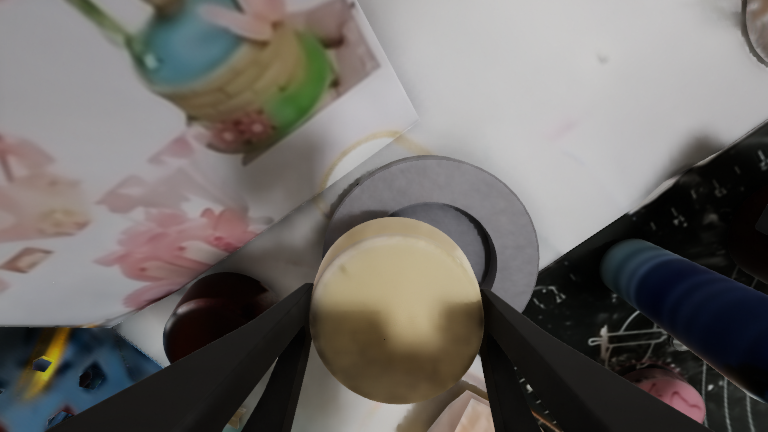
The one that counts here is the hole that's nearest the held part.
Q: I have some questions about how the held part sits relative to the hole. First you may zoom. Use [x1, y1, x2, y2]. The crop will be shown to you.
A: [240, 82, 590, 432]
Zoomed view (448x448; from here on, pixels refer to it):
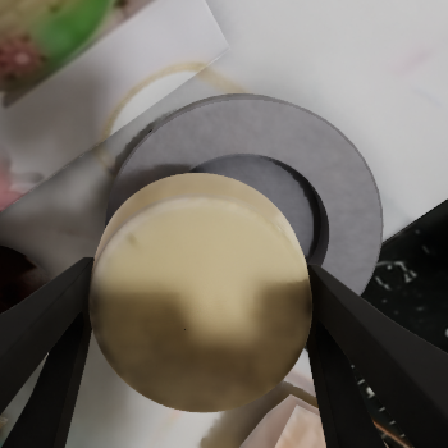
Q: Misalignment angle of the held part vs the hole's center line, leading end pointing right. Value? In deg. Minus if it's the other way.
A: -1.4
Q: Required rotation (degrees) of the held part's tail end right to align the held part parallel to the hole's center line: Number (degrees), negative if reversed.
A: -1.4
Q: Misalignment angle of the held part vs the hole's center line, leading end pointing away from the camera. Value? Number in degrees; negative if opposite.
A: 10.3
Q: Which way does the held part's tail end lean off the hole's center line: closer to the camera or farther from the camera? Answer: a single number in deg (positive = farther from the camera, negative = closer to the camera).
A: -10.3
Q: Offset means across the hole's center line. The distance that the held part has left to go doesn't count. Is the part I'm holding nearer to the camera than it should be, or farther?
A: It's nearer than it should be.
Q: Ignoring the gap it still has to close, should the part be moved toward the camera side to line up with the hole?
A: No
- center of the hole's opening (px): [242, 236]
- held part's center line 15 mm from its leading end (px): [198, 291]
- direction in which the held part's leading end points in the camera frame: [0.04, -0.05, 1.00]
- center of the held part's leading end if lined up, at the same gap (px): [252, 278]
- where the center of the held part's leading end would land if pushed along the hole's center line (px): [199, 233]
